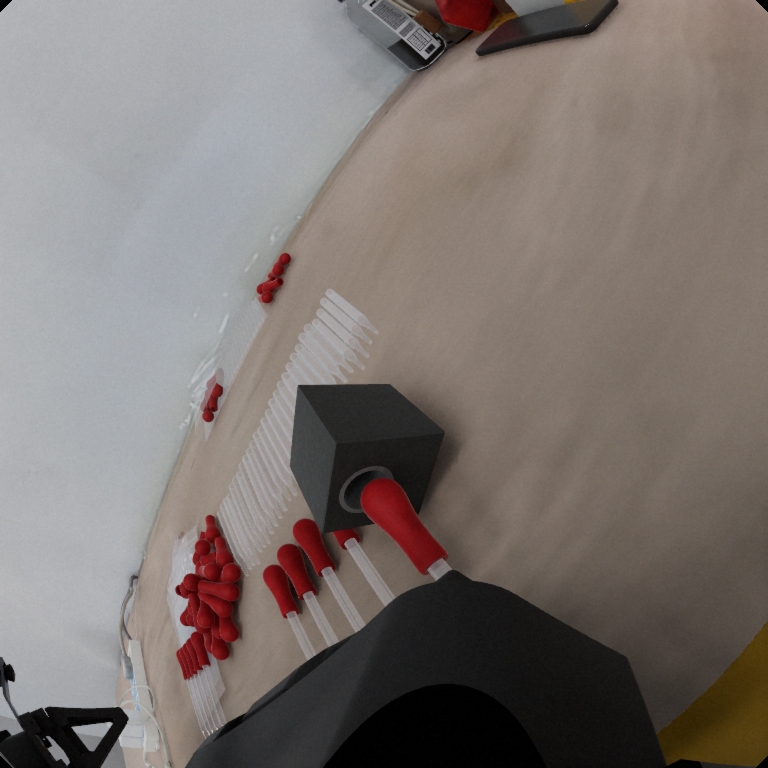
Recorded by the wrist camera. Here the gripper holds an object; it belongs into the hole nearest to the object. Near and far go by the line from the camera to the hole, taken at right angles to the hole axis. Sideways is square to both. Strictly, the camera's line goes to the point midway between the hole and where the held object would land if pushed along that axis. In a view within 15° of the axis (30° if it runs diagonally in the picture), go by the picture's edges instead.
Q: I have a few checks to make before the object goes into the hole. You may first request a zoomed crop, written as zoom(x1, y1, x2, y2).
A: zoom(290, 390, 480, 580)
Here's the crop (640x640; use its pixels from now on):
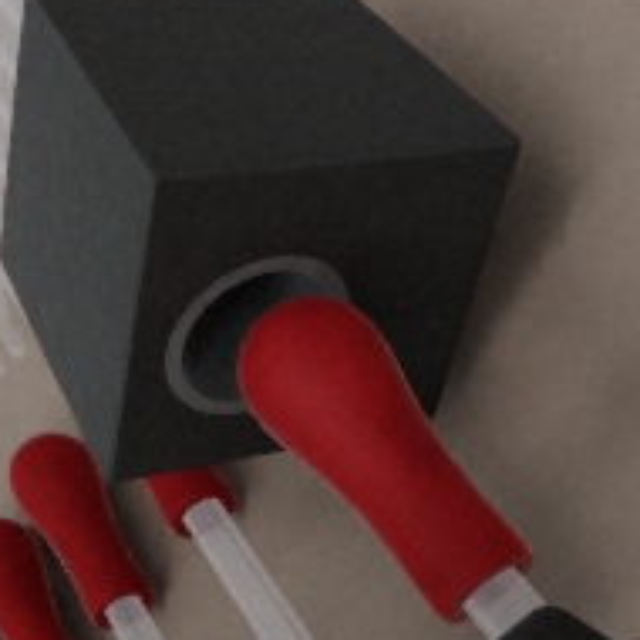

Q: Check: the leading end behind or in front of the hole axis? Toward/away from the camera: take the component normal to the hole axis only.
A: in front

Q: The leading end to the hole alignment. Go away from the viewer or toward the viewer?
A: away

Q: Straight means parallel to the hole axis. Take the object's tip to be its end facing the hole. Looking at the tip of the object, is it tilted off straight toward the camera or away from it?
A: Toward

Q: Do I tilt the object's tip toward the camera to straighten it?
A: No.

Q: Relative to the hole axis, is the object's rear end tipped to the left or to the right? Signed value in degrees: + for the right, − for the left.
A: +1.5

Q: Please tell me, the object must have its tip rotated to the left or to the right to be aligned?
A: To the right.
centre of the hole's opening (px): [259, 338]
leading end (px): [274, 318]
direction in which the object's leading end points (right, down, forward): [-0.54, -0.52, 0.66]
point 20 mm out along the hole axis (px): [348, 462]
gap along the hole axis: 1.4 mm
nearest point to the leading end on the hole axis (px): [265, 346]
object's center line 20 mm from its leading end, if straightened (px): [366, 443]
